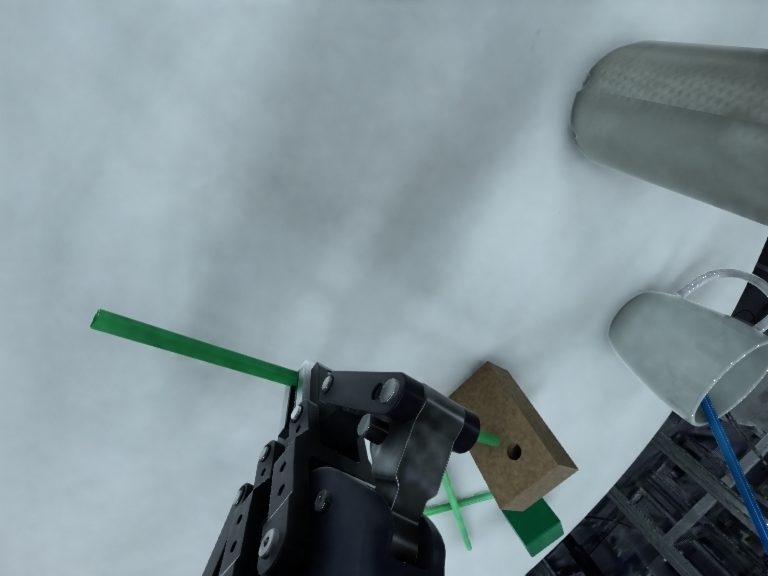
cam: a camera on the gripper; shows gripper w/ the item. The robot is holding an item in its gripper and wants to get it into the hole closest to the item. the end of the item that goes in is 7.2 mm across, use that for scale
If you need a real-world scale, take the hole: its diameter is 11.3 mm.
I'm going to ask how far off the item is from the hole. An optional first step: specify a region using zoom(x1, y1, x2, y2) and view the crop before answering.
zoom(450, 400, 550, 500)
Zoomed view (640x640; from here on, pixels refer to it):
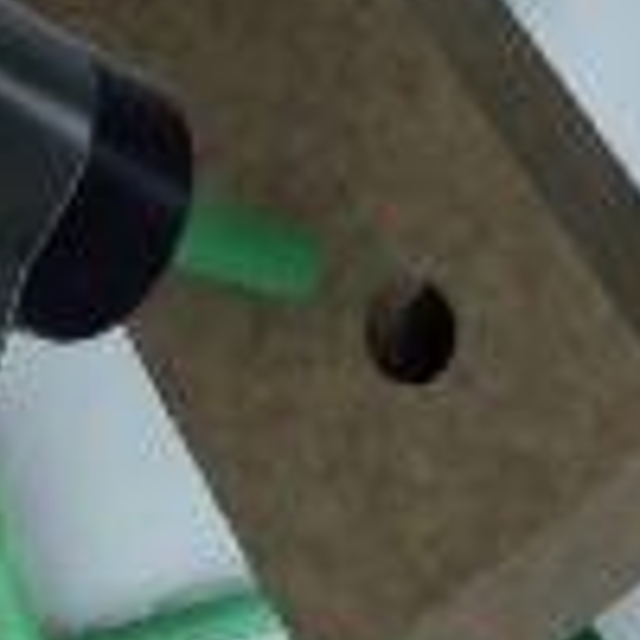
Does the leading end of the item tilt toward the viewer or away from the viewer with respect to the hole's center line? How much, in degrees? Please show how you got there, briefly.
Leading end at (293, 263)
10 mm back along its center line: (243, 248)
If it were straight, that would be at (243, 250)
The difference has a component of 1.1 px away from the viewer
At about 8.25 px/mm, that's 1.1 / 8.25 = 0.1 mm
Its tail end leans asin(0.1 / 10) = 1° that way, so its leading end points toward the viewer
So: 1° toward
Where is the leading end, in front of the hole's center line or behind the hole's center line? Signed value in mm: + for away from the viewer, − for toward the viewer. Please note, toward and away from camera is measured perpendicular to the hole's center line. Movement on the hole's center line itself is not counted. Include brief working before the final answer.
Leading end at (293, 263), hole at (409, 329)
Gap along the axis ≈ 9.9 mm
Pushed straight in, it lands at (340, 276)
Its miss has a component of 76.5 px away from the viewer
Scale that way ≈ 8.36 px/mm
Offset = 76.5 / 8.36 = 9.2 mm
So: 9.2
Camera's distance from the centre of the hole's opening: 33.1 cm
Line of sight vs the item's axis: 32°
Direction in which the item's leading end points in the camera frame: [0.70, 0.38, 0.60]
